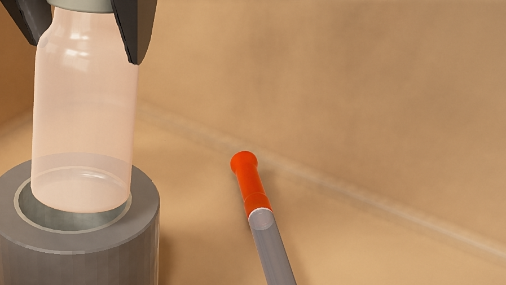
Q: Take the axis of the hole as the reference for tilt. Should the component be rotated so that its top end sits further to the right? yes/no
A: no
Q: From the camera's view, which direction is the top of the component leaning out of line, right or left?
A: Right
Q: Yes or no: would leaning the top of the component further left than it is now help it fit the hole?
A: yes
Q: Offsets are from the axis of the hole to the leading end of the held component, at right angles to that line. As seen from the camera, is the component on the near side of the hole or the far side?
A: near
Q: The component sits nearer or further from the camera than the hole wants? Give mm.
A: Nearer, 4.8 mm.
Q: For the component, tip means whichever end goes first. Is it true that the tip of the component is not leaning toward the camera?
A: No
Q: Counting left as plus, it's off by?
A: -1.7 mm
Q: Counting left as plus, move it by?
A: 1.7 mm
